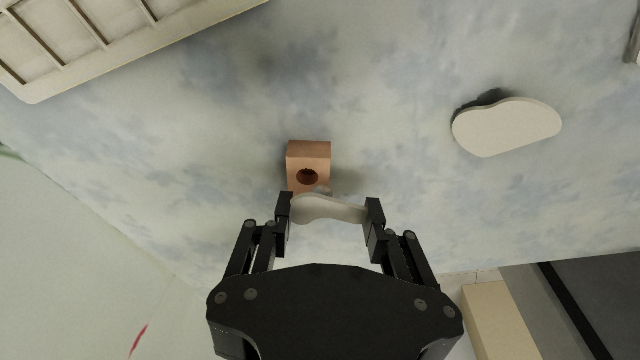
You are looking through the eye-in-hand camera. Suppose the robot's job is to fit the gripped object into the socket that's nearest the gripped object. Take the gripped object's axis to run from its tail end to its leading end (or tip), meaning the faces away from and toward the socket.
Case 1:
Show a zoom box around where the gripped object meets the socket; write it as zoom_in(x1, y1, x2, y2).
zoom_in(260, 130, 360, 230)
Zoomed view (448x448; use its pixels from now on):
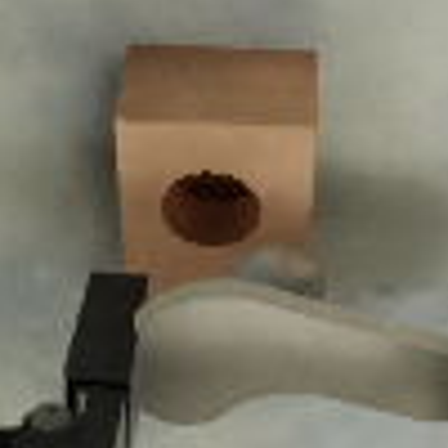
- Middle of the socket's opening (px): [211, 210]
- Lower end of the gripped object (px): [279, 266]
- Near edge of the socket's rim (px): [212, 172]
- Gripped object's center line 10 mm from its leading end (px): [279, 324]
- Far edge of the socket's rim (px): [210, 246]
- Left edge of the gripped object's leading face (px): [238, 264]
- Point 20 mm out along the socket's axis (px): [201, 316]
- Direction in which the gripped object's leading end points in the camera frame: [0.01, -0.69, 0.72]
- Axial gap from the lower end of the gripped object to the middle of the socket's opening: 12.3 mm
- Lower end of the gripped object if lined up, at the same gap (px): [205, 273]
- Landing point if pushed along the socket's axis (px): [281, 203]

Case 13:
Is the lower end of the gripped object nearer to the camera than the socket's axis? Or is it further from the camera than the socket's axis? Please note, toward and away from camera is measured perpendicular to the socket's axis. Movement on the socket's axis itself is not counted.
Nearer
